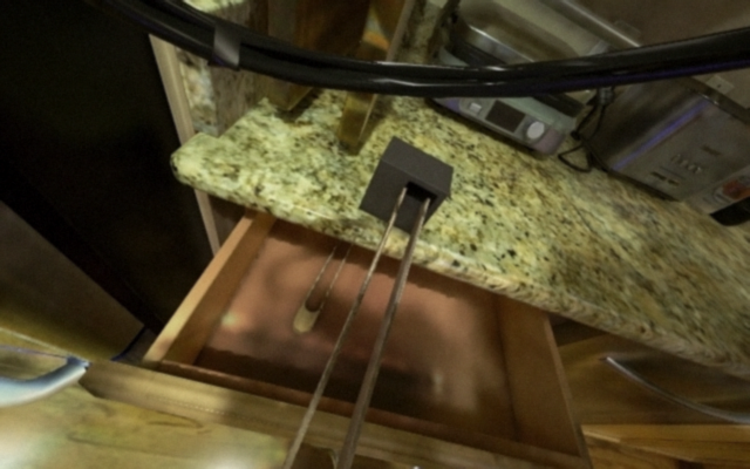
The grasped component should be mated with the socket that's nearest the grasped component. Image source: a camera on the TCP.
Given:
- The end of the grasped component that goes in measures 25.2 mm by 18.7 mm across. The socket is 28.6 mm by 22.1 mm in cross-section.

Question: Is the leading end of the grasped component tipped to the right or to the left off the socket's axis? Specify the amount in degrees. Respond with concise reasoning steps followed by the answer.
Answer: Leading end at (413, 199)
50 mm back along its center line: (399, 239)
If it were straight, that would be at (400, 239)
The difference has a component of 1.3 px to the left
At about 1.33 px/mm, that's 1.3 / 1.33 = 1.0 mm
Its back end leans asin(1.0 / 50) = 1° that way, so its leading end points to the right
Answer: 1 deg right
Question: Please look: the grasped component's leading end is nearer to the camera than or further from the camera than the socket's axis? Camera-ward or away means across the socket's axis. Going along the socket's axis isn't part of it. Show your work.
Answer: Leading end at (413, 199), socket at (417, 197)
Gap along the axis ≈ 2.2 mm
Pushed straight in, it lands at (413, 198)
Its miss has a component of 2.1 px further from the camera
Scale that way ≈ 0.91 px/mm
Offset = 2.1 / 0.91 = 2.3 mm
Answer: further
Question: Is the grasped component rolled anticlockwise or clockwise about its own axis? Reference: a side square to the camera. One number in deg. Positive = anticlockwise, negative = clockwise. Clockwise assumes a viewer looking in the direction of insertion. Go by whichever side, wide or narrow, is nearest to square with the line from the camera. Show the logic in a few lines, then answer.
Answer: Across its leading end, its midline runs from (400, 193) to (426, 205)
Square to the camera, that would run from (400, 195) to (426, 204)
So it's rolled about 8° clockwise
Answer: -8
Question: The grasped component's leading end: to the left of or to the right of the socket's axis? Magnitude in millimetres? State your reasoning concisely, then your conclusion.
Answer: Leading end at (413, 199), socket at (417, 197)
Gap along the axis ≈ 2.2 mm
Pushed straight in, it lands at (413, 198)
Its miss has a component of 3.4 px to the left
Scale that way ≈ 1.13 px/mm
Offset = 3.4 / 1.13 = 3.0 mm
Answer: 3.0 mm left
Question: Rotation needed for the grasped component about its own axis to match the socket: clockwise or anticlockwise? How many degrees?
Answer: 3 deg clockwise
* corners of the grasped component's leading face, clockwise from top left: (404, 186), (430, 198), (421, 212), (397, 200)
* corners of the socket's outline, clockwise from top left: (409, 180), (438, 195), (425, 212), (398, 198)
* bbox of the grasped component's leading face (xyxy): [397, 186, 430, 212]
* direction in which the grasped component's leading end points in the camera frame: [0.32, -0.69, 0.65]
